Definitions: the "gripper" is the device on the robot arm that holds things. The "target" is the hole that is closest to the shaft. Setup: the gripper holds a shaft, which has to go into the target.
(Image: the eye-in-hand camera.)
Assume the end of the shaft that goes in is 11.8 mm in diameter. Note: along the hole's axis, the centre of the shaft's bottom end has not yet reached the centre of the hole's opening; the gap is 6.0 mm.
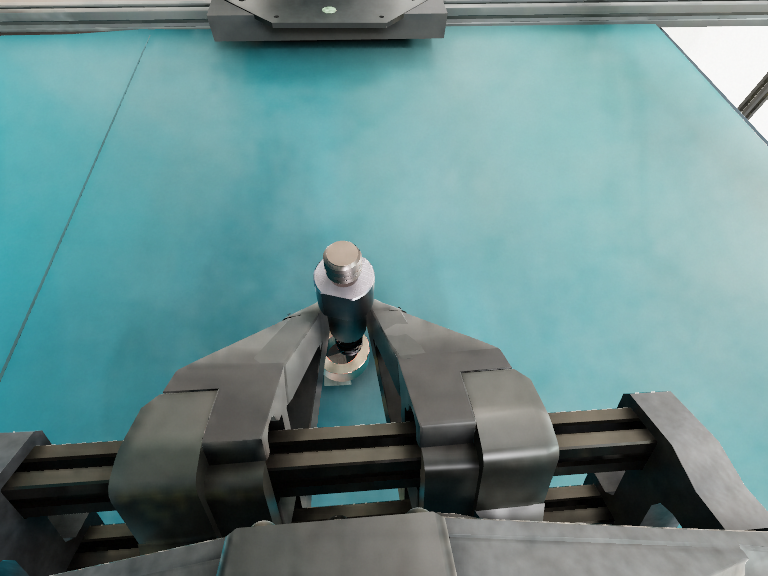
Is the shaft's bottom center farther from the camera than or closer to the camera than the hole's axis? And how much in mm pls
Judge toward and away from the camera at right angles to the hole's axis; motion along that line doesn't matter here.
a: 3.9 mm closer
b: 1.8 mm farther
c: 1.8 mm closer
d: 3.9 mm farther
c

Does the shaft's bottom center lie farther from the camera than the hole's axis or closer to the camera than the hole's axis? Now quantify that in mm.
Closer, 1.8 mm

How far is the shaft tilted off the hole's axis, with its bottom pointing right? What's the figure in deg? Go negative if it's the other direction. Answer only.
-1

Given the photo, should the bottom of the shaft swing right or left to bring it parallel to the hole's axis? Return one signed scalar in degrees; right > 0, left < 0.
1

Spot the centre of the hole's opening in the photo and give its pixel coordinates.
(341, 347)

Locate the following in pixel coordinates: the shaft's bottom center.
(349, 345)

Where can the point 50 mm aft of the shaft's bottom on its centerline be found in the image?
(344, 284)

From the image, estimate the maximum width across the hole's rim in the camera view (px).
34 px

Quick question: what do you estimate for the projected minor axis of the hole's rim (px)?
31 px

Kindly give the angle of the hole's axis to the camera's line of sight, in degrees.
24 degrees

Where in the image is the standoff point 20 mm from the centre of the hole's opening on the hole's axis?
(338, 328)

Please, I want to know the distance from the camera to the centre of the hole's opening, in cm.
18.3 cm

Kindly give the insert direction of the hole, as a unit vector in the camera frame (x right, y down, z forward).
[-0.03, 0.53, 0.84]

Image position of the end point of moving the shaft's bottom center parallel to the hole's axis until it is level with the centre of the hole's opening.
(350, 350)

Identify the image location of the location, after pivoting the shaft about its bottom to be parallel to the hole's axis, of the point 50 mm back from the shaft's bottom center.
(343, 283)
